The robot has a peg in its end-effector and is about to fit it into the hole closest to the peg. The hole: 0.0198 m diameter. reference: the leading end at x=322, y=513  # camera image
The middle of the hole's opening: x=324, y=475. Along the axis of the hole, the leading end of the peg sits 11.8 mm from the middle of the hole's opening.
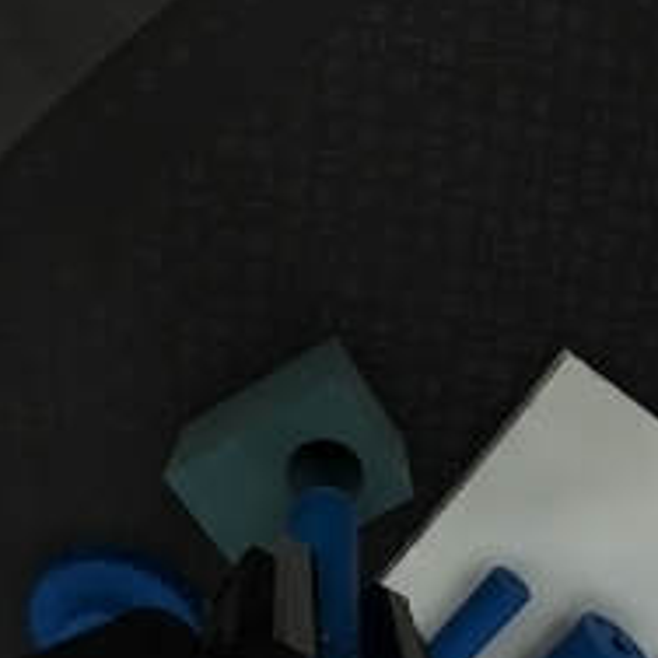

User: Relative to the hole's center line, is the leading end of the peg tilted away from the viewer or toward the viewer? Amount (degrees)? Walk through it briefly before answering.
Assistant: If it were straight, the peg would be seen about 30° from end-on
It's seen about 36° from end-on
Its back end leans 36 - 30 = 6° away from the viewer, so its leading end points toward the viewer
Answer: toward, 6 degrees
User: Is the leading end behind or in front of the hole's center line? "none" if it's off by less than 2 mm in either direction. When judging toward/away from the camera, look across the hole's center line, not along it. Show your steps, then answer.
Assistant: Leading end at x=322, y=513, hole at x=324, y=475
Gap along the axis ≈ 11.8 mm
Pushed straight in, it lands at x=323, y=489
Its miss has a component of 14.1 px away from the viewer
Scale that way ≈ 3.56 px/mm
Offset = 14.1 / 3.56 = 4.0 mm
Answer: behind
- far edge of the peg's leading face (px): x=321, y=539
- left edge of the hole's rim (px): x=283, y=473
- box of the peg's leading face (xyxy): [288, 484, 357, 539]
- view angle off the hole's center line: 27 degrees
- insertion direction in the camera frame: [0.01, -0.30, 0.95]
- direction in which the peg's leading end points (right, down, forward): [0.02, -0.40, 0.92]
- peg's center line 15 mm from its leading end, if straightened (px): x=321, y=547
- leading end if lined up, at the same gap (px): x=323, y=498
